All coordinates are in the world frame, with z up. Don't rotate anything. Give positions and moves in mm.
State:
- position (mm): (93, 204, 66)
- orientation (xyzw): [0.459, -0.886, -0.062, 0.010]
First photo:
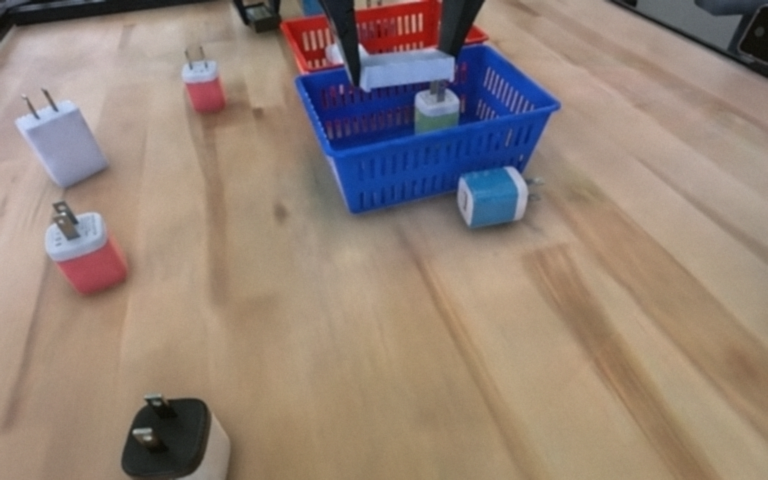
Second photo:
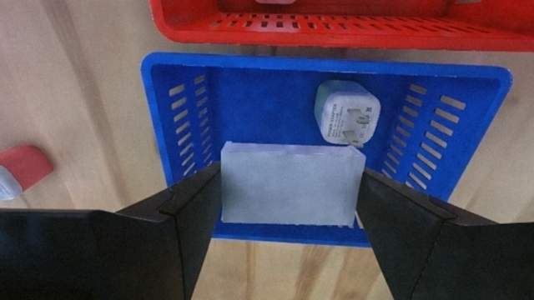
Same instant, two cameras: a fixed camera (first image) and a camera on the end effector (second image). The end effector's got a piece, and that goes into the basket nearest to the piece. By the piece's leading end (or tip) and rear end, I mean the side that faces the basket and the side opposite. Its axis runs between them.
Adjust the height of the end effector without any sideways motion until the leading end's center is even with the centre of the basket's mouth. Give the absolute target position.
(93, 204, 59)
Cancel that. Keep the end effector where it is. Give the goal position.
(93, 204, 66)
